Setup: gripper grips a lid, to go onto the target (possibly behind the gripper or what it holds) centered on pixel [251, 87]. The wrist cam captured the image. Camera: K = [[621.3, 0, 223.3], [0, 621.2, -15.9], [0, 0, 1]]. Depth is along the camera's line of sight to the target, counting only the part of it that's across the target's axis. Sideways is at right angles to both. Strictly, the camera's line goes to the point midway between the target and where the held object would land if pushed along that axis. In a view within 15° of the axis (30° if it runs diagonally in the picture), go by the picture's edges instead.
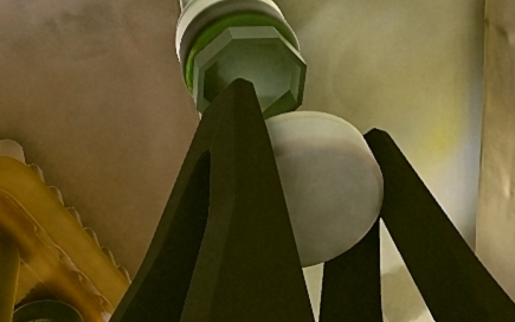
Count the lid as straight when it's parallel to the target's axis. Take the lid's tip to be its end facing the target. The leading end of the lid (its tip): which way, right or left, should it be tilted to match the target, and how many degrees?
Left, 2.2°
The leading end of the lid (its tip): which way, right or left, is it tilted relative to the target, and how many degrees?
Right, 2.2°
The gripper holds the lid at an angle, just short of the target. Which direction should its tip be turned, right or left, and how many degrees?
Left, 2.2 degrees
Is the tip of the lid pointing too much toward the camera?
Yes
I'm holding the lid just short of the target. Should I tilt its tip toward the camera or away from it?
Away from the camera.
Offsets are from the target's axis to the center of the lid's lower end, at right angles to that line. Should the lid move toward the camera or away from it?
toward
